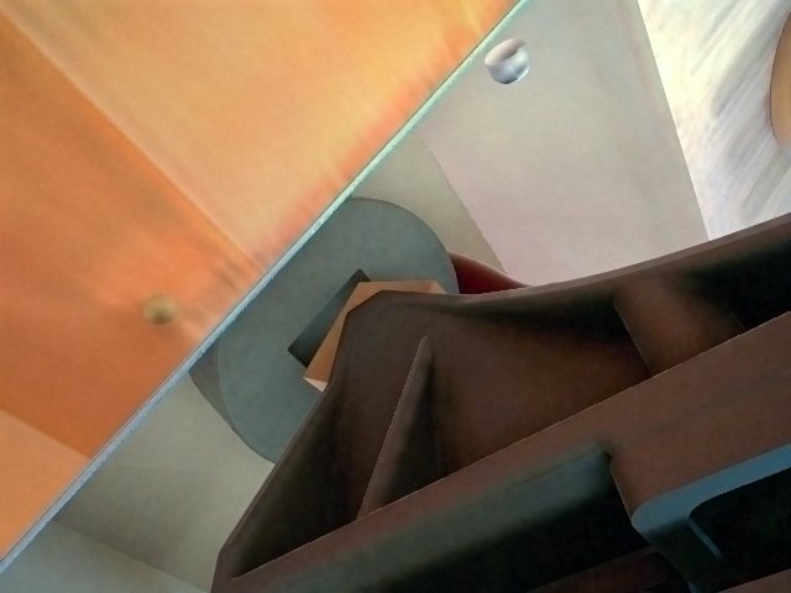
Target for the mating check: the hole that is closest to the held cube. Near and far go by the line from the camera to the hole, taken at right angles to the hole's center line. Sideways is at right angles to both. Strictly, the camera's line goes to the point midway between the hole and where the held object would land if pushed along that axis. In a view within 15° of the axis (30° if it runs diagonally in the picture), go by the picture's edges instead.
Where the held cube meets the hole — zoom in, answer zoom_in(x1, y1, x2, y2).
zoom_in(220, 250, 500, 530)
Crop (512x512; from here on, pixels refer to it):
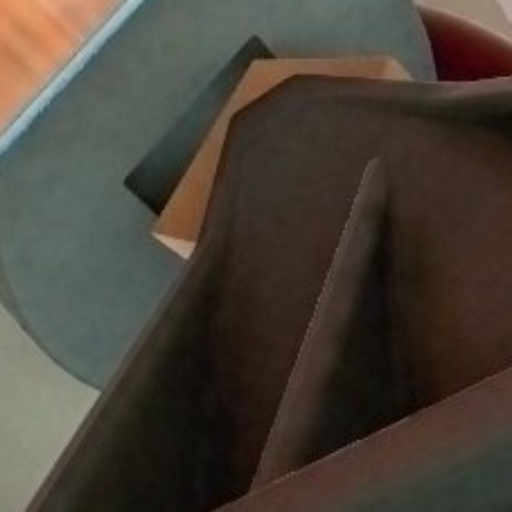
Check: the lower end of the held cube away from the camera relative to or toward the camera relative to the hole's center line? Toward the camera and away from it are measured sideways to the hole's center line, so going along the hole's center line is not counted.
toward
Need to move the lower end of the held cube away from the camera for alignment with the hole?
yes
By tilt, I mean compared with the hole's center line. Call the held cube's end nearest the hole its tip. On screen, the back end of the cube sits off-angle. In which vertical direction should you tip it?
Down
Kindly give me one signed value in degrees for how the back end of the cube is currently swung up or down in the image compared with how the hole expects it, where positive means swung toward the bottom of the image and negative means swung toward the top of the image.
-12°
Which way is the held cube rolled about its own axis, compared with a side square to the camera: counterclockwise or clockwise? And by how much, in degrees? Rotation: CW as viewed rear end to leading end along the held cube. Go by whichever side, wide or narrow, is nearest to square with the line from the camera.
clockwise, 25°
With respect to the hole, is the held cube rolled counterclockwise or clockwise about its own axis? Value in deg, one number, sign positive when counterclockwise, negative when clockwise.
5
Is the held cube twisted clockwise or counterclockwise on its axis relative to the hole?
counterclockwise
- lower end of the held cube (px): [272, 198]
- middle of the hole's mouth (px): [246, 166]
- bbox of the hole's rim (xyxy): [121, 32, 354, 292]
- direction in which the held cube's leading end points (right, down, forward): [-0.63, -0.01, 0.78]
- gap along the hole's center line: 11.3 mm
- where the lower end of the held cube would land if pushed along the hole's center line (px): [232, 175]
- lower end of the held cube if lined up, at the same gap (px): [287, 188]
